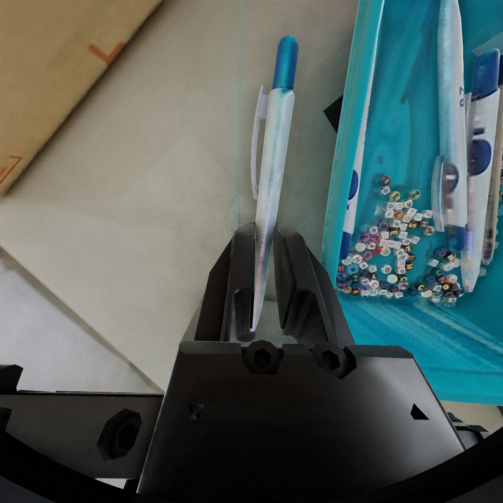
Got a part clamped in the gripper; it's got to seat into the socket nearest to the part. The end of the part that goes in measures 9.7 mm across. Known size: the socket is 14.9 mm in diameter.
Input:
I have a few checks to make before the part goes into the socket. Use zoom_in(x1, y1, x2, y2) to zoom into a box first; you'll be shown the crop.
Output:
zoom_in(180, 270, 290, 380)
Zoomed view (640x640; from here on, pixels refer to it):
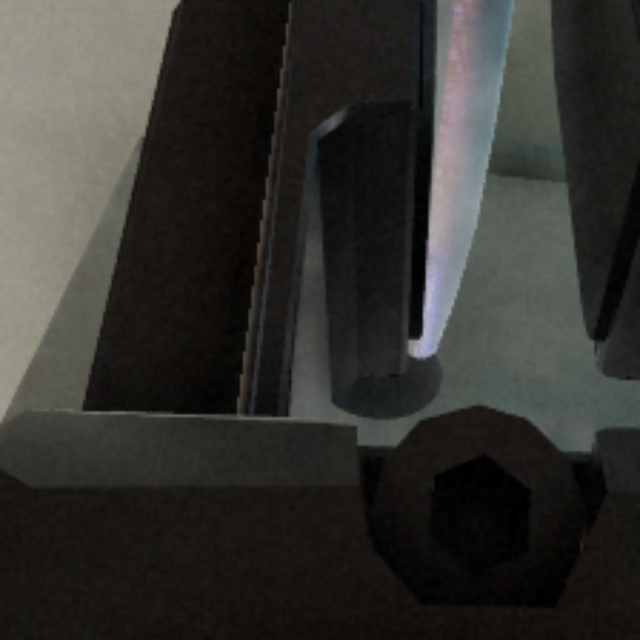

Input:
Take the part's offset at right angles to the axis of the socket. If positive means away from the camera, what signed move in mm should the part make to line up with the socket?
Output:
+3.9 mm

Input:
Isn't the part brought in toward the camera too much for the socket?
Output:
Yes

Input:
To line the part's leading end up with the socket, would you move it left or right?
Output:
left

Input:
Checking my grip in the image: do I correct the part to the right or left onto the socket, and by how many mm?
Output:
Left, 4.3 mm

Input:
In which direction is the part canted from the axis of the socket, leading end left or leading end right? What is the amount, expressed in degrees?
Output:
right, 1°

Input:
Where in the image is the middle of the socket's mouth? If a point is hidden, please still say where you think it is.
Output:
[376, 369]

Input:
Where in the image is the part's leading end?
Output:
[418, 350]

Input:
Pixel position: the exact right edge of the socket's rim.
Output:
[442, 379]

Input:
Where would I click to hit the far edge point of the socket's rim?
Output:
[383, 325]

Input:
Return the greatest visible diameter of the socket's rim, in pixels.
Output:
131 px

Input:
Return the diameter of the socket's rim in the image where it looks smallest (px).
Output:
94 px

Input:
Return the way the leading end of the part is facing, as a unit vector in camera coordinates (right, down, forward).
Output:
[-0.10, 0.95, 0.30]

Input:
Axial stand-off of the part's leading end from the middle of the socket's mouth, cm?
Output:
0.67 cm

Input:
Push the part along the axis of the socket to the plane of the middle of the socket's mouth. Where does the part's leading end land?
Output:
[411, 400]
